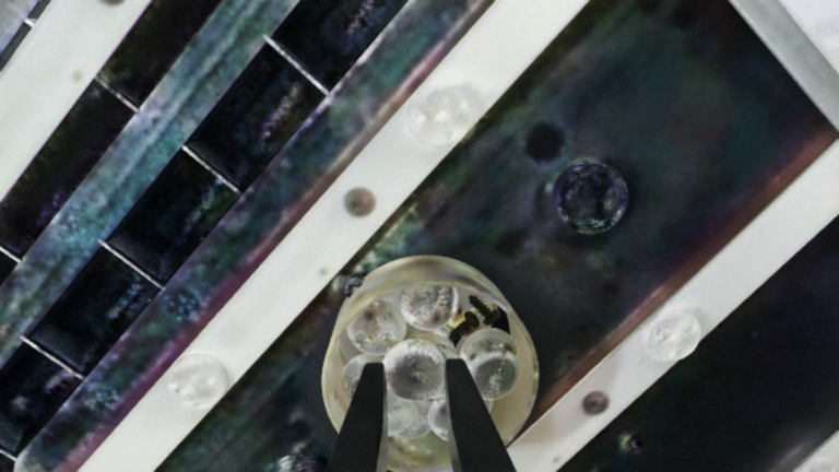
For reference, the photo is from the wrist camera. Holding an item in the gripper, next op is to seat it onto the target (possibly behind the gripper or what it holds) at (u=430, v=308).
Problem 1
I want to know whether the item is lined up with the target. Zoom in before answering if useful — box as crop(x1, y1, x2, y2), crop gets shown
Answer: crop(330, 250, 500, 420)
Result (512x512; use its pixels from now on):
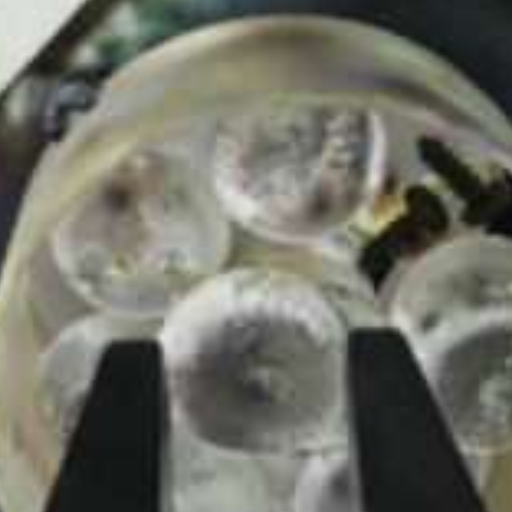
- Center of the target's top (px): (301, 176)
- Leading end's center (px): (255, 357)
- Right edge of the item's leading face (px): (357, 344)
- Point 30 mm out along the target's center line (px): (331, 352)
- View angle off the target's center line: 24 deg
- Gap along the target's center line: 18.3 mm
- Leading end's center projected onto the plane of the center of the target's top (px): (245, 250)
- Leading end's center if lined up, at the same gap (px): (318, 274)

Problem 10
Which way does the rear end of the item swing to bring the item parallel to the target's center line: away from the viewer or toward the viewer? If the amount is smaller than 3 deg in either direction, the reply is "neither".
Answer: neither

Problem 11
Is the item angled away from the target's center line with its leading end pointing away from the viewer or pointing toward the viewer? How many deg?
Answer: Away, 1 deg

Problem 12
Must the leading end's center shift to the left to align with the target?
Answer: No

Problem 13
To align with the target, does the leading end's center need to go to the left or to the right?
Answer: Right

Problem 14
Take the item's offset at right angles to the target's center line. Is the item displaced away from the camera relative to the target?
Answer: Yes

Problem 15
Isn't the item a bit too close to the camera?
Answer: No
